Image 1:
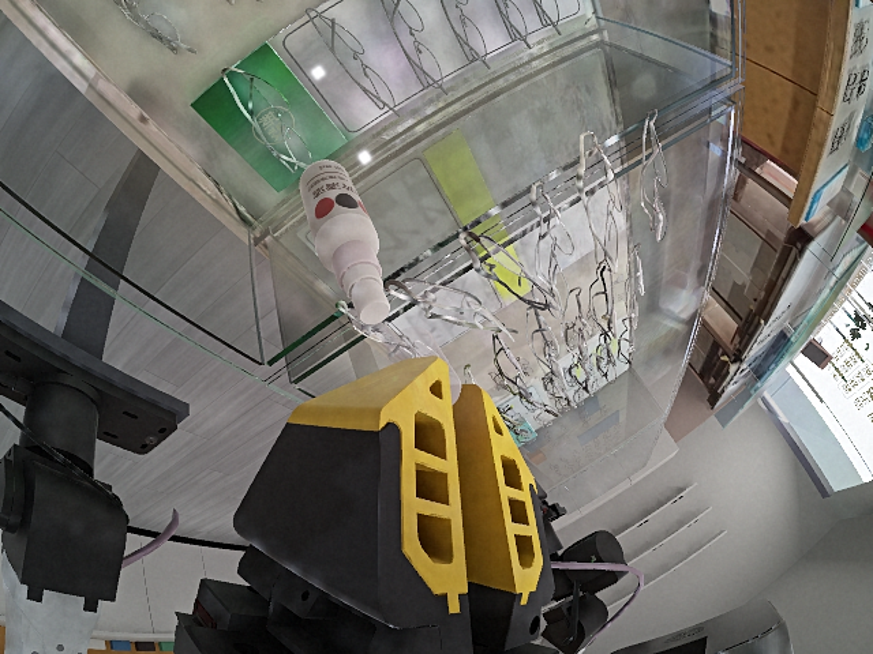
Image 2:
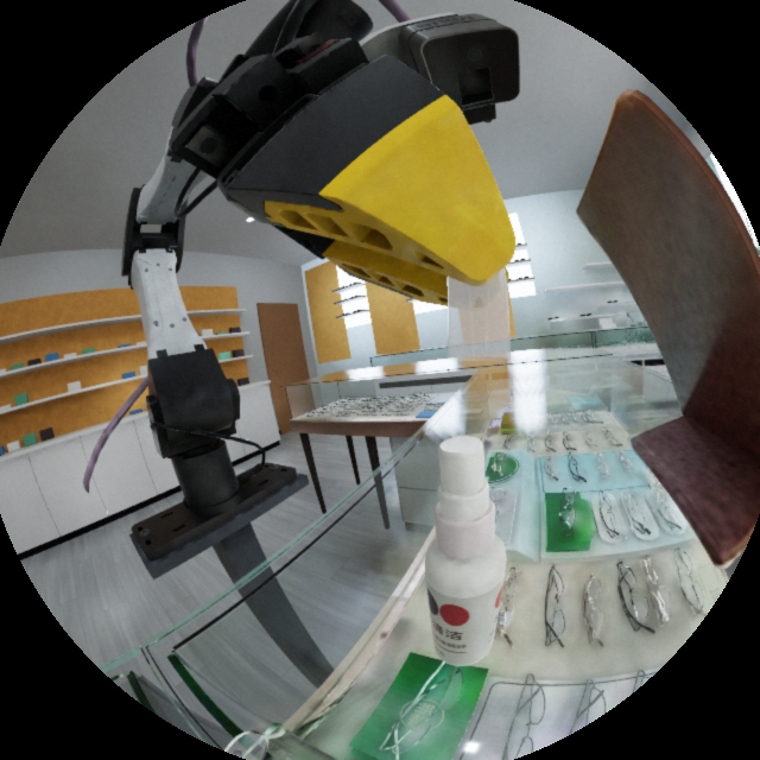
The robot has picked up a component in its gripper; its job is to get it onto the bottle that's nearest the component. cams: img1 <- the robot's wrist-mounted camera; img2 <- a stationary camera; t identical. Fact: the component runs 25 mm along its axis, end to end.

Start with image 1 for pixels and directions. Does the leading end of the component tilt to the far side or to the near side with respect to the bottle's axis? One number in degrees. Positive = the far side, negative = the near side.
+12
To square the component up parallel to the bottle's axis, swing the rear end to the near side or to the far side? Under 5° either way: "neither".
Far side
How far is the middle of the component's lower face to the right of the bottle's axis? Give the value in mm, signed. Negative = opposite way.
+6.8
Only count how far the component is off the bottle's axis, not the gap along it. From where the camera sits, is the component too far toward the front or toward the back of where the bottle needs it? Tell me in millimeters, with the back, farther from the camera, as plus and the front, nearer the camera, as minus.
-2.5 mm
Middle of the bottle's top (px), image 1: (374, 313)
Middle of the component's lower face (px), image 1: (410, 347)
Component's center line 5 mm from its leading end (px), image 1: (415, 356)
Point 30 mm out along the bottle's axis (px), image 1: (400, 376)
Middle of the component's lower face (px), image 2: (479, 359)
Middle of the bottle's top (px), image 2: (460, 443)
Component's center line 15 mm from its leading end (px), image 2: (478, 301)
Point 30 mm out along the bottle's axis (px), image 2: (447, 334)
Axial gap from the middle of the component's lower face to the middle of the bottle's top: 22.6 mm
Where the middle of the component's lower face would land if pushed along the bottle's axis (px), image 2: (486, 442)
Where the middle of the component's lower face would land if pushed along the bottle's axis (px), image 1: (389, 302)
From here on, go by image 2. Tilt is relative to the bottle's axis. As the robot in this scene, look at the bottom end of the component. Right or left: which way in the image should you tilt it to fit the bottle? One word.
right
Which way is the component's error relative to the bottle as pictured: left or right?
Right
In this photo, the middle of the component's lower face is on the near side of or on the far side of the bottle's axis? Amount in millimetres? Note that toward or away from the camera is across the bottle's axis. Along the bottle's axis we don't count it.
Near side, 0.9 mm
